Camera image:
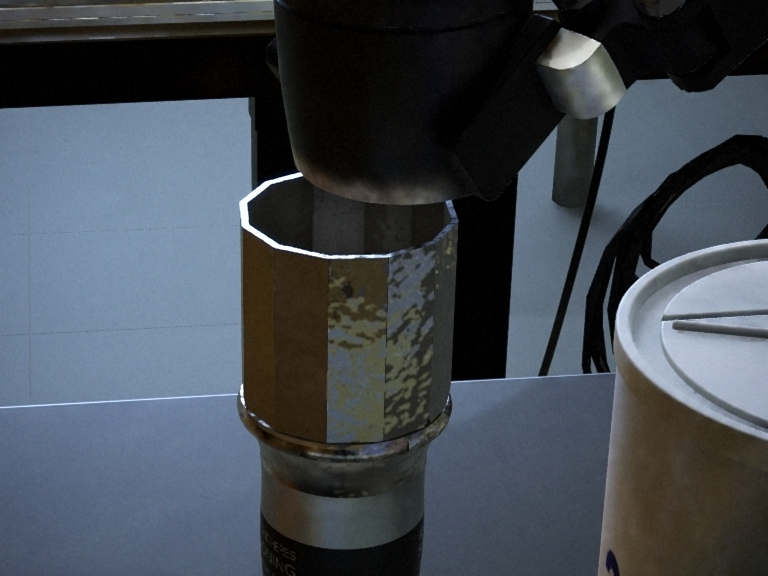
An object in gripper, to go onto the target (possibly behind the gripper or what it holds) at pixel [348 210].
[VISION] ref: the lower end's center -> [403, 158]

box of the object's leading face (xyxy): [294, 113, 512, 208]
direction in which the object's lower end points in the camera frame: [0.01, 0.87, 0.49]
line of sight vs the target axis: 65°
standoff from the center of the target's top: 7.6 mm
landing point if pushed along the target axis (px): [402, 188]
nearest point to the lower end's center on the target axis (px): [349, 180]
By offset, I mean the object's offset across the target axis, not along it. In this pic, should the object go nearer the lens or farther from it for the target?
Nearer
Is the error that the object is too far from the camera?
Yes
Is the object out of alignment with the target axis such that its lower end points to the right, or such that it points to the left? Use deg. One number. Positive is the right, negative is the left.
2
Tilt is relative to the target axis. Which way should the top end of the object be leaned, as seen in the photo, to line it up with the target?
Right
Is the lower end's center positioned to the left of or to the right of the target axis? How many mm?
12.3 mm right
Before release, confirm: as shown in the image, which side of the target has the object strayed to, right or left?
Right
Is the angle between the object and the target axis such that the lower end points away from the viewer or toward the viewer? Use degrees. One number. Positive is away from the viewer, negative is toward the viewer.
2
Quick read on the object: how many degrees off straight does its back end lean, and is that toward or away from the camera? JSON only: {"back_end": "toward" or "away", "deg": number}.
{"back_end": "toward", "deg": 2}
